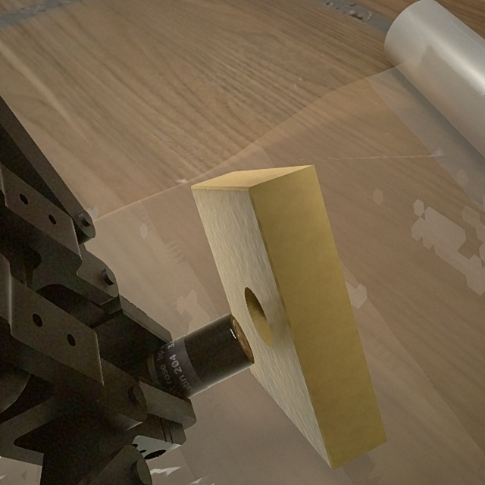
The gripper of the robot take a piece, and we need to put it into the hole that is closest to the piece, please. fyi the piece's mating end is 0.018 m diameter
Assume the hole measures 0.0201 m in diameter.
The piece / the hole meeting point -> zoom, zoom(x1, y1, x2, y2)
zoom(120, 260, 300, 440)
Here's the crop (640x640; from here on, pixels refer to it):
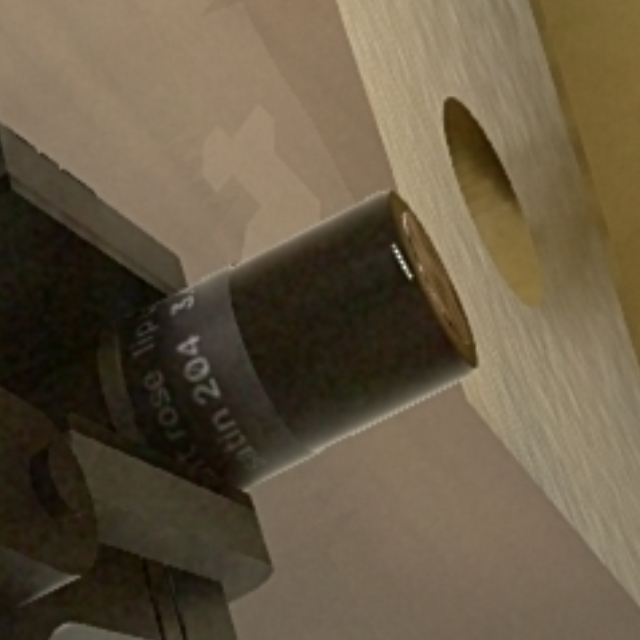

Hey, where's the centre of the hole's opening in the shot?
(490, 202)

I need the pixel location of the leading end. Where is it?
(438, 275)

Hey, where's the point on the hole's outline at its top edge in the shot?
(446, 97)

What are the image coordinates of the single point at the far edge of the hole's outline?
(469, 212)

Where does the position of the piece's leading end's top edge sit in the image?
(394, 184)

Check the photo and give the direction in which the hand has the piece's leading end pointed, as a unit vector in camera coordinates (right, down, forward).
[0.89, -0.46, -0.06]

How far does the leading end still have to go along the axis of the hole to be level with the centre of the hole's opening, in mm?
6.3 mm

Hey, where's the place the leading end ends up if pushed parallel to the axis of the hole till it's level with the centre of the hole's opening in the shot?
(501, 248)

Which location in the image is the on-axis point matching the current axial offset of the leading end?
(425, 229)

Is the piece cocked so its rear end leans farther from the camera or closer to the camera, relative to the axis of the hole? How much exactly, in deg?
farther, 18.8°

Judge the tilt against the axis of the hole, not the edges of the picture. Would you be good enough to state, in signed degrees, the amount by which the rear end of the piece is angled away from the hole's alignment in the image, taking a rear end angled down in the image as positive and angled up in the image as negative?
+3.5°

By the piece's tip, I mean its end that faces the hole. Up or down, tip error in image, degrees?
Up 3.5°

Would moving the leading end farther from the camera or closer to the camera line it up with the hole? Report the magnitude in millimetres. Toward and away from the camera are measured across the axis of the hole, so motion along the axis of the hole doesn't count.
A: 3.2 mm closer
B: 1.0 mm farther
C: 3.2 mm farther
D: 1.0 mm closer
A
